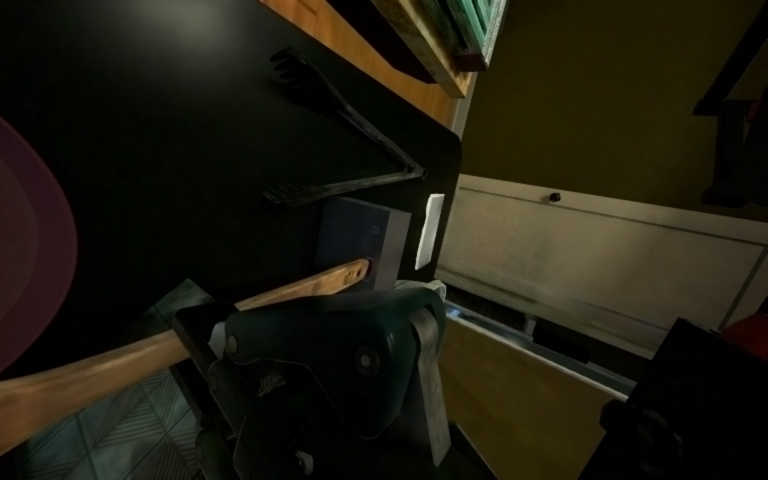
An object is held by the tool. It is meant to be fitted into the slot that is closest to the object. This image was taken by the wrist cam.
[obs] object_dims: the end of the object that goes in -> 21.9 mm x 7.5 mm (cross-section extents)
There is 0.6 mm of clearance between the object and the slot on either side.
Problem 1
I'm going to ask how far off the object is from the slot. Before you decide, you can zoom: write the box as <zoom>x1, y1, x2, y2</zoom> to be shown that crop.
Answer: <zoom>300, 200, 420, 320</zoom>
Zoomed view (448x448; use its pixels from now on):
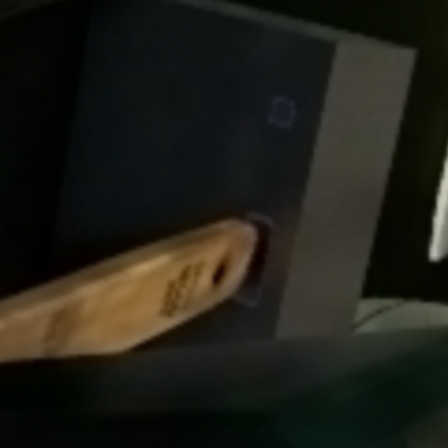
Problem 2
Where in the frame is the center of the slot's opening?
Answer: (252, 259)
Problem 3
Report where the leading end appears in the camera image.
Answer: (242, 252)
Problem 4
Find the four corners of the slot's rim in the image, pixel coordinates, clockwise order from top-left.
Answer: (247, 215), (272, 225), (256, 304), (232, 292)
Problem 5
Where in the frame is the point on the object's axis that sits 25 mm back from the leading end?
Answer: (199, 271)
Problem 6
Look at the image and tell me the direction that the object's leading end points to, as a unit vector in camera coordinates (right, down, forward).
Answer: [0.36, -0.09, 0.93]
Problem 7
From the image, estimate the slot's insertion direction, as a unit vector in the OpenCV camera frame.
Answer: [0.55, -0.04, 0.84]
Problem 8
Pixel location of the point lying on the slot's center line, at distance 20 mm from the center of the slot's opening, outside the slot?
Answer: (206, 270)
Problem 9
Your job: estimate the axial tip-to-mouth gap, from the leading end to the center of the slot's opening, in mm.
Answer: 5.4 mm
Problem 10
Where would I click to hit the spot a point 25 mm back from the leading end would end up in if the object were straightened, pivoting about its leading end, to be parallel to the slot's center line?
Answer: (181, 265)
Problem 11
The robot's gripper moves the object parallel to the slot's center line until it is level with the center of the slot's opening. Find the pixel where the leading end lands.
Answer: (253, 250)
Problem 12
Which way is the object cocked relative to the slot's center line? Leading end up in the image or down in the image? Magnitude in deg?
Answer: Up, 5°
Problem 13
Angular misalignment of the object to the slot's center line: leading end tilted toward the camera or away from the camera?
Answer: Away
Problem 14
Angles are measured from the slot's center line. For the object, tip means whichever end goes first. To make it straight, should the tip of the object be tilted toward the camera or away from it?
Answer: The tip should be tilted 11° toward the camera.
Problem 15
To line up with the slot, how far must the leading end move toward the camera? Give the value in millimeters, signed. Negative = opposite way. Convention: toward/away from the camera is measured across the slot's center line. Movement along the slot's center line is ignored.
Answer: -1.2
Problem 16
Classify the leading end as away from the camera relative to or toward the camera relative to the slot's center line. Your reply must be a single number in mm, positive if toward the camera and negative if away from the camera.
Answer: 1.2
